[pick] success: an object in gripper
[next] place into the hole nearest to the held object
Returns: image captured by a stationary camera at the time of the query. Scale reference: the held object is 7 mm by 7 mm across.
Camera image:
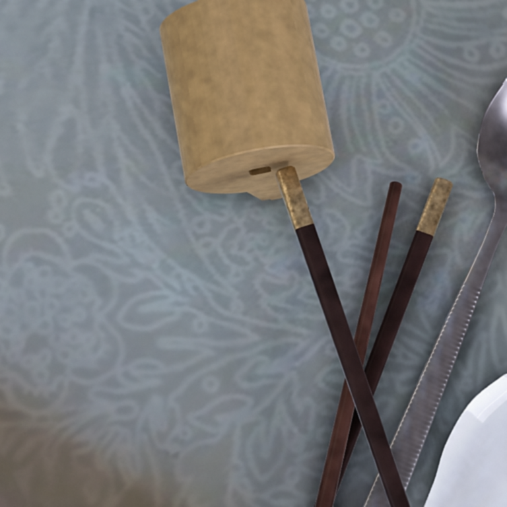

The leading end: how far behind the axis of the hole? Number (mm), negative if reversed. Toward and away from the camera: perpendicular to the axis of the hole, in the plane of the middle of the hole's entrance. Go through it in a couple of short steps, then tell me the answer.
Leading end at (284, 169), hole at (260, 170)
Gap along the axis ≈ 2.5 mm
Pushed straight in, it lands at (283, 162)
Its miss has a component of 4.0 px toward the viewer
Scale that way ≈ 0.77 px/mm
Offset = 4.0 / 0.77 = 5.2 mm
Answer: -5.2
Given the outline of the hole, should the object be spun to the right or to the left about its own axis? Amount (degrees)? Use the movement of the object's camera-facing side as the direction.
8° left
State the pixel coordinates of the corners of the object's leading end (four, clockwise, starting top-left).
(274, 169), (294, 163), (294, 169), (274, 175)
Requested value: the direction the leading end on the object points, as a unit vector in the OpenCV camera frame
[-0.31, -0.92, 0.24]
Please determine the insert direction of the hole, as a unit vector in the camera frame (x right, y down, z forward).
[-0.17, -0.96, 0.22]
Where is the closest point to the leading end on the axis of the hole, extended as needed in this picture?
(261, 177)
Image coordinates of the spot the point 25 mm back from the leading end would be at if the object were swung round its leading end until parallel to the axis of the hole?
(297, 239)
